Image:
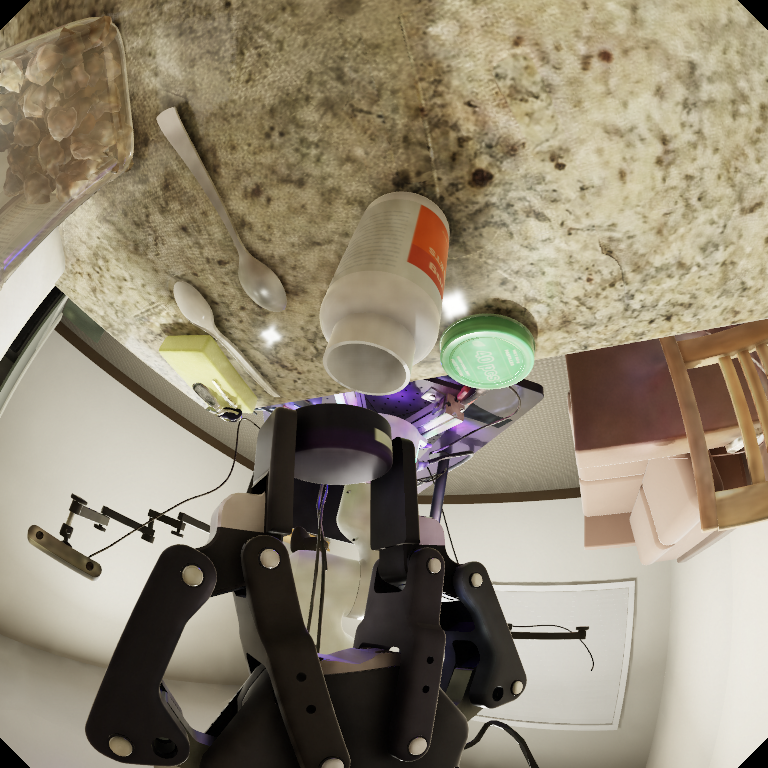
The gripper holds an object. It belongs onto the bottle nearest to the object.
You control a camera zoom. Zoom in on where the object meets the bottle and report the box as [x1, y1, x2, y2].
[230, 230, 470, 470]
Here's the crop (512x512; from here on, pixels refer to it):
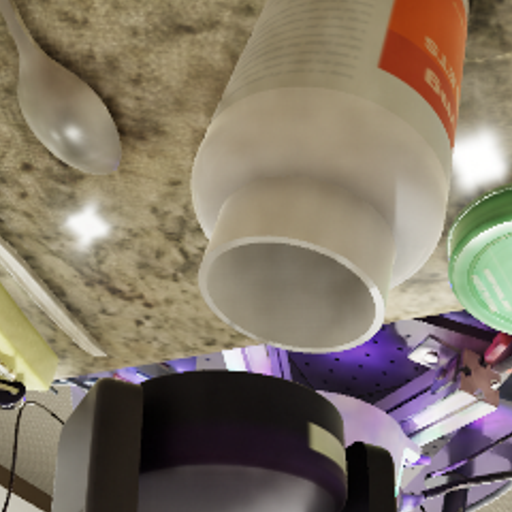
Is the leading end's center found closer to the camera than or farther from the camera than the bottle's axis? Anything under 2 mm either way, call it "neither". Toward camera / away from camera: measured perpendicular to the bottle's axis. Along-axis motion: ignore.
farther
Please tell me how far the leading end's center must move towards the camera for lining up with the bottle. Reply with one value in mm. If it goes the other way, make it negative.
4.9
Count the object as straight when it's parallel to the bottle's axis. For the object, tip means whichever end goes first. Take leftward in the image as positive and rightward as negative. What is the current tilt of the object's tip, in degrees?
13°
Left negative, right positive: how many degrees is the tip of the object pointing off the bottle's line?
-13°
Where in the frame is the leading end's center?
(223, 428)
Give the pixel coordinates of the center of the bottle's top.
(289, 299)
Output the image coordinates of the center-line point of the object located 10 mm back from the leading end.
(222, 483)
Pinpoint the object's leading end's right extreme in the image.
(340, 435)
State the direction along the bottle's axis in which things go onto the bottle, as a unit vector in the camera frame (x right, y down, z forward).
[0.19, -0.81, 0.55]
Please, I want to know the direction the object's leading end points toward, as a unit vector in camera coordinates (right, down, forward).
[-0.04, -0.84, 0.55]
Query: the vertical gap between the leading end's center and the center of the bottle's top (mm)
25.1
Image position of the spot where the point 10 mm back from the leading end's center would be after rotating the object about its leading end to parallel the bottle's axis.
(208, 482)
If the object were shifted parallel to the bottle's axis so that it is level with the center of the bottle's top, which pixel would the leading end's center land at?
(258, 307)
